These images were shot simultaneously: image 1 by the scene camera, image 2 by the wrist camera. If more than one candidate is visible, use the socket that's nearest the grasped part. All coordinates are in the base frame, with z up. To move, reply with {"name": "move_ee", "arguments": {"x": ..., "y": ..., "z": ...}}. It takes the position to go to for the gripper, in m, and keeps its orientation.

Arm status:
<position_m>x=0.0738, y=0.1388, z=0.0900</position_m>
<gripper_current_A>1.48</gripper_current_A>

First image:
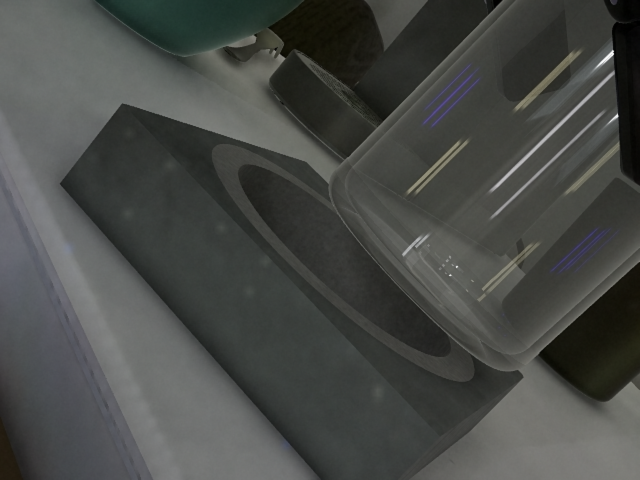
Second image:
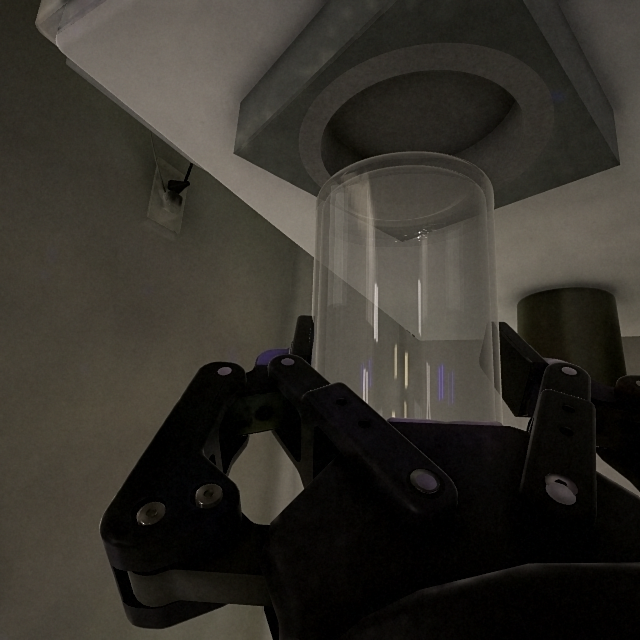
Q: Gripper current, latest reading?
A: 1.48 A
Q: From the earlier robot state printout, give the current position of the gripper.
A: x=0.0738, y=0.1388, z=0.0900
